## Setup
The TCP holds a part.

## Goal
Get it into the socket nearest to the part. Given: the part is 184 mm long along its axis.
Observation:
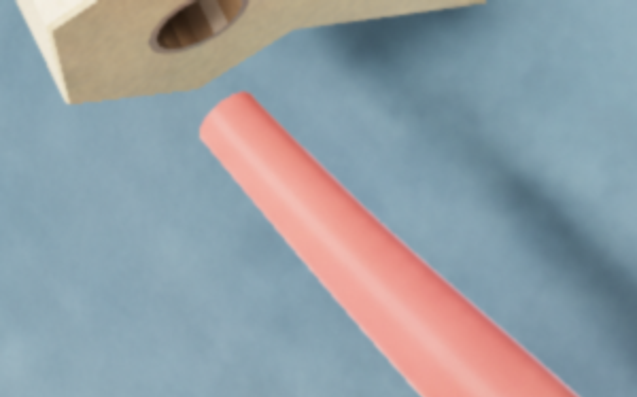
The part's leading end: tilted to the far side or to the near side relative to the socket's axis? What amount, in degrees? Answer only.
7° to the far side
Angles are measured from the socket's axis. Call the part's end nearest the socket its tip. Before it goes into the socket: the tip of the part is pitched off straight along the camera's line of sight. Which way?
Away from the lens
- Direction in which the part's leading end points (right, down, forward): [-0.67, -0.72, 0.17]
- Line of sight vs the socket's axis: 66°
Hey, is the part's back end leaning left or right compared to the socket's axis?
Right
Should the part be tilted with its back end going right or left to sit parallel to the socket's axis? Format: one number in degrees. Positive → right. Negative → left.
-15
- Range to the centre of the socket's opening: 13.7 cm
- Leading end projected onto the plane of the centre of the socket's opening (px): (187, 39)
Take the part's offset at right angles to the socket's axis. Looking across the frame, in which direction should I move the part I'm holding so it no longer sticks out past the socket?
To the right.
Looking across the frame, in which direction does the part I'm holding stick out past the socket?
To the left.
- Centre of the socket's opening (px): (199, 21)
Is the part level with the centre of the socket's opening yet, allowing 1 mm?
No
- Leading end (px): (225, 116)
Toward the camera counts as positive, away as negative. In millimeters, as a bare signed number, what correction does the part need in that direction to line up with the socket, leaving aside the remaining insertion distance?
3.3
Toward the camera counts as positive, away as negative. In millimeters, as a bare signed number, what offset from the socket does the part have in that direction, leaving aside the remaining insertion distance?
-3.3
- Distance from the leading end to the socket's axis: 3.9 mm
